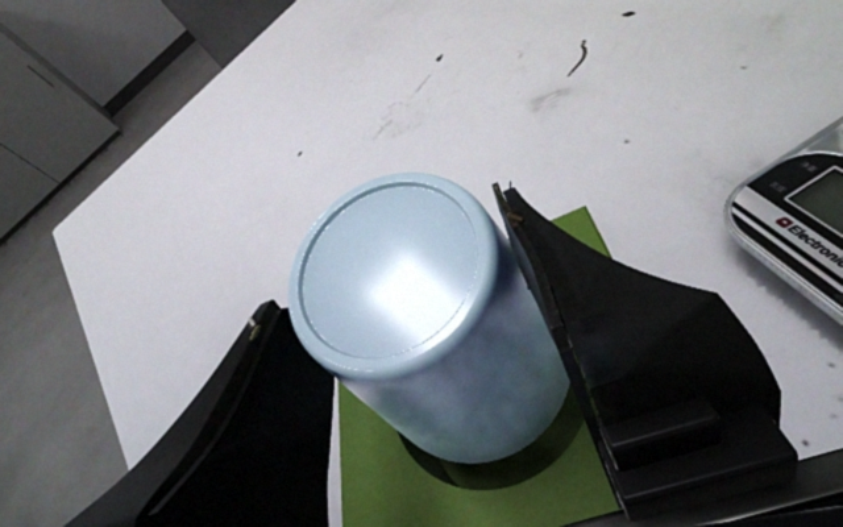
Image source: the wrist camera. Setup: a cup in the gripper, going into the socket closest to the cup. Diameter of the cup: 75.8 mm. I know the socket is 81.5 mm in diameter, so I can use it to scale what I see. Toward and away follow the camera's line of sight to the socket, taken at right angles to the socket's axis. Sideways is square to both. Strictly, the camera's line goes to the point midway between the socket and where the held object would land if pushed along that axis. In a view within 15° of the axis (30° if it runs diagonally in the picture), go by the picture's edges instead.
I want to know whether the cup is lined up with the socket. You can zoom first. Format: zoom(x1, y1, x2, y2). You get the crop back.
zoom(270, 97, 700, 527)
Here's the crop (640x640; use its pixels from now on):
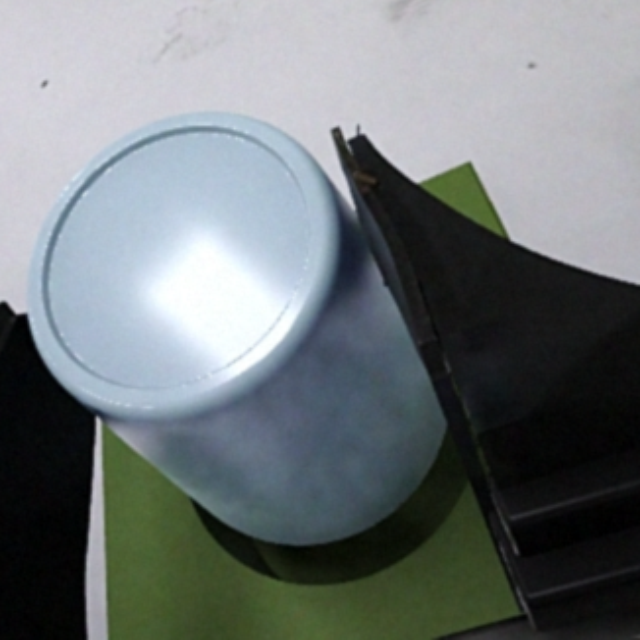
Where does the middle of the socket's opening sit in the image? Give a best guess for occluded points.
(318, 413)
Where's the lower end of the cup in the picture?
(297, 385)
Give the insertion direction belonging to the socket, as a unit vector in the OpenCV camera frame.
[0.45, 0.53, 0.72]
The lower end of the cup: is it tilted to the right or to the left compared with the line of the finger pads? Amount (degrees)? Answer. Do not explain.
left, 1°
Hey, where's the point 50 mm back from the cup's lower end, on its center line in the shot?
(232, 315)
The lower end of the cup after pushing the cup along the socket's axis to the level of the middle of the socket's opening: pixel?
(307, 396)
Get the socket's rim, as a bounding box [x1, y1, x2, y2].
[181, 276, 481, 585]
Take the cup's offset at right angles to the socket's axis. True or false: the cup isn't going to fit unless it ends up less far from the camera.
True
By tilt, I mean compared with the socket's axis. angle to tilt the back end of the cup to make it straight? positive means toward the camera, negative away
-11°
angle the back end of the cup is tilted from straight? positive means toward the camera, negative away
+11°
